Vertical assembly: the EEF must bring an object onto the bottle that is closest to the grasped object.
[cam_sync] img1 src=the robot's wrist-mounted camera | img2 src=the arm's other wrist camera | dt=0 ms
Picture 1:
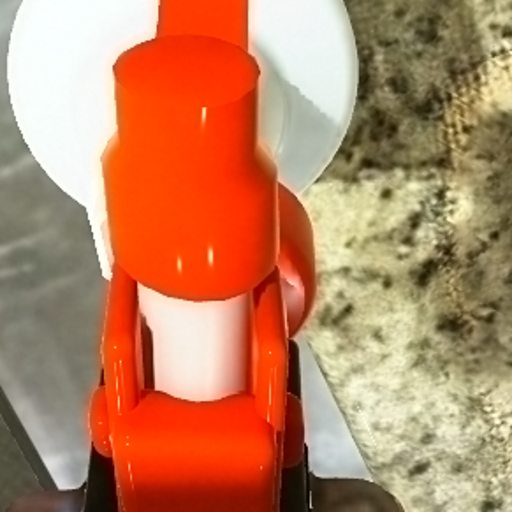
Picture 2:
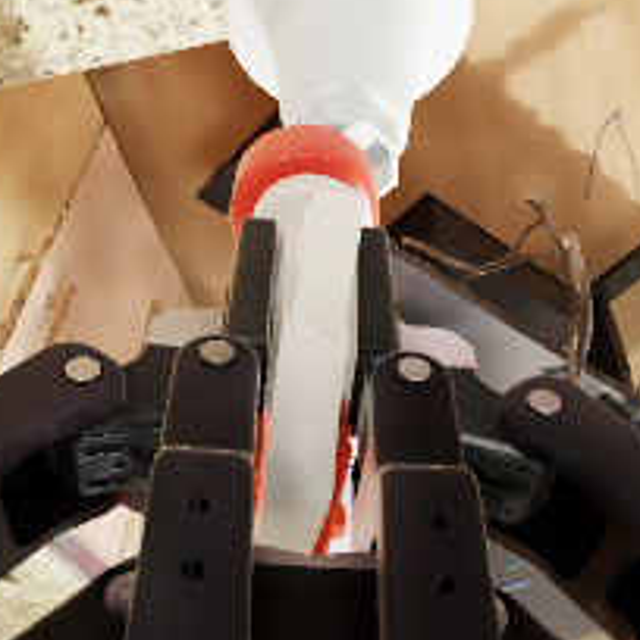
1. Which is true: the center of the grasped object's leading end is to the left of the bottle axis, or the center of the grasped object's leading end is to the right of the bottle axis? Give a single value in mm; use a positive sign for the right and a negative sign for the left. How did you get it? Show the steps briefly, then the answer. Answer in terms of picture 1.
Leading end at (217, 242), bottle at (167, 239)
Gap along the axis ≈ 6.7 mm
Pushed straight on, it lands at (217, 225)
Its miss has a component of 49.4 px to the right
Scale that way ≈ 5.63 px/mm
Offset = 49.4 / 5.63 = 8.8 mm
Answer: 8.8
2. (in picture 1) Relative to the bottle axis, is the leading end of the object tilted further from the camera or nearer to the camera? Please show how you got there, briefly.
If it were straight, the object would be seen about 27° from end-on
It's seen about 39° from end-on
Its tail end leans 39 - 27 = 12° further from the camera, so its leading end points nearer to the camera
Answer: nearer
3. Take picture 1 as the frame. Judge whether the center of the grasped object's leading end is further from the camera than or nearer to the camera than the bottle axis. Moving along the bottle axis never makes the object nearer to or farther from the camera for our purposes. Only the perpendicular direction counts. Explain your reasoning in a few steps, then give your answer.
Picture 1: leading end at (217, 242), bottle at (167, 239)
Picture 2: leading end at (304, 187), bottle at (344, 167)
Let g be the gap along the axis, d the offset away from picture 1's camera, and s the offset to the right in picture 1
s ≈ 8.8 mm
In picture 1 it looks -0.3 mm out along the axis: 0.45 g + 0.89 d - 0.04 s = -0.3
In picture 2 it looks 5.1 mm out along the axis: 0.6 g - 0.78 d - 0.17 s = 5.1
Solving: g = 6.7 mm, d = -3.3 mm
Answer: nearer
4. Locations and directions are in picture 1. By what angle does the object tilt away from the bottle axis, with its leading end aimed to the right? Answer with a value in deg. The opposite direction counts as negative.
1
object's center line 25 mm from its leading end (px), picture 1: (213, 342)
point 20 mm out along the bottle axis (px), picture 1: (162, 294)
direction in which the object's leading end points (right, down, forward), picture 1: [0.04, -0.59, 0.80]
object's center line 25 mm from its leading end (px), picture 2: (304, 241)
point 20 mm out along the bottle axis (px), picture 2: (343, 220)
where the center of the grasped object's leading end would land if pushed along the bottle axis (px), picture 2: (306, 170)
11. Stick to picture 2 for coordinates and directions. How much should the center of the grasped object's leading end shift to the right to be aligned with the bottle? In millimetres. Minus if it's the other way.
9.2
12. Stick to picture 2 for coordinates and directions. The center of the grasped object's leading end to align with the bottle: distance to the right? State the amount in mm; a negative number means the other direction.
9.2
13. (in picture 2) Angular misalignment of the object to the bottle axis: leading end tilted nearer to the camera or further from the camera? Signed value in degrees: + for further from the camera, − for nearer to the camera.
11
